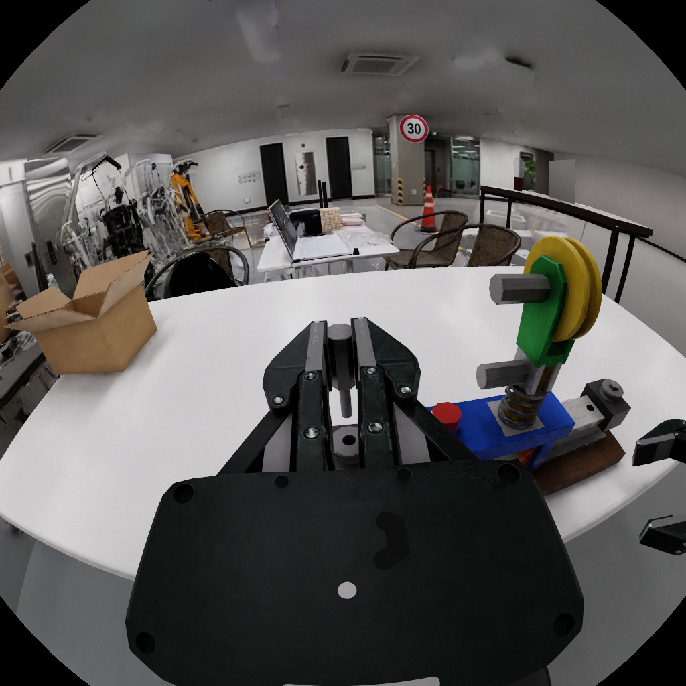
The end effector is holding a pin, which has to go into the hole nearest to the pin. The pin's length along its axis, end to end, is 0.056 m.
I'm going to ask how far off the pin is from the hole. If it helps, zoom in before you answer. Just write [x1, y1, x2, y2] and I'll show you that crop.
[300, 390, 400, 490]
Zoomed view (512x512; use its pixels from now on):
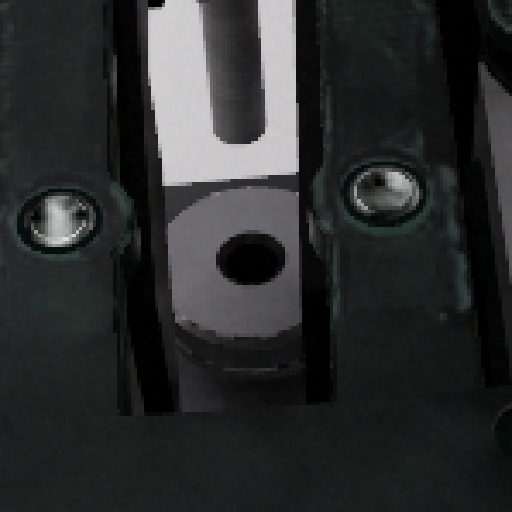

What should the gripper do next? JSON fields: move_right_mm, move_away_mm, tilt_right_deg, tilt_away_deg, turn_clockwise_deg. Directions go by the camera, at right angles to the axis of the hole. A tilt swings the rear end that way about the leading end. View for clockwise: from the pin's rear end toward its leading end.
{"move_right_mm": -0.1, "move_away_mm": 0.5, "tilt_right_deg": 0, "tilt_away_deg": 0, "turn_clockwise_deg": 0}
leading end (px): [240, 131]
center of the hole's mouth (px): [251, 258]
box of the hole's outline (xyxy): [221, 235, 281, 281]
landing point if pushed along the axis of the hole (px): [252, 261]
